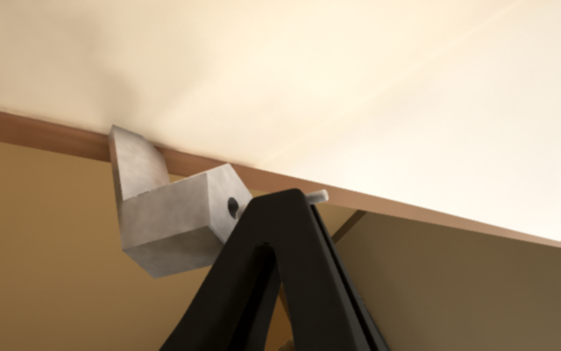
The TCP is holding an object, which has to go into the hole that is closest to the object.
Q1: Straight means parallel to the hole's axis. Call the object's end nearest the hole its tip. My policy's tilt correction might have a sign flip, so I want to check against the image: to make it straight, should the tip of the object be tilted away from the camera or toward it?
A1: The tip should be tilted toward the camera.
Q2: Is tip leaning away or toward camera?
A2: away
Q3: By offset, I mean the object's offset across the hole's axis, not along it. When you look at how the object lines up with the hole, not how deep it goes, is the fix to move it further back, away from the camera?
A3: Yes
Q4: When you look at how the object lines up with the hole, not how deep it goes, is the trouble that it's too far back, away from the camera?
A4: No
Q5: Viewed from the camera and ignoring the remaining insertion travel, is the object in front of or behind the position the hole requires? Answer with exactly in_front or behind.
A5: in_front
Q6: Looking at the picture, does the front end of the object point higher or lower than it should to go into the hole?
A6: higher
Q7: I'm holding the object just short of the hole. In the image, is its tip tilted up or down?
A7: Up
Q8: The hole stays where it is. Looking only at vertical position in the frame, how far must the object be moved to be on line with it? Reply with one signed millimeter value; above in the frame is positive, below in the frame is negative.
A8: +2.6 mm
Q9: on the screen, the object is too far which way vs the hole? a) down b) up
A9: a
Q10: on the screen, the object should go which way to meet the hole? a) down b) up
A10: b
